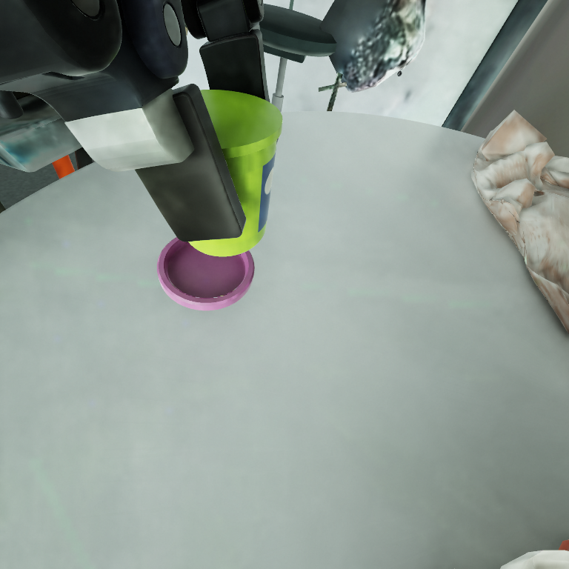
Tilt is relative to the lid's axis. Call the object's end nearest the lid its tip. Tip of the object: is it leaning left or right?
Right.

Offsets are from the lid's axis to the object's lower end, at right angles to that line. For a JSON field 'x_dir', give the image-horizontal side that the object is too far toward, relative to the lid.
right

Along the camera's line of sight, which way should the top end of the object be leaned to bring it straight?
Toward the camera

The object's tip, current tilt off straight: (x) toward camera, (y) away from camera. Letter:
x

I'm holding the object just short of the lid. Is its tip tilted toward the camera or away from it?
Toward the camera.
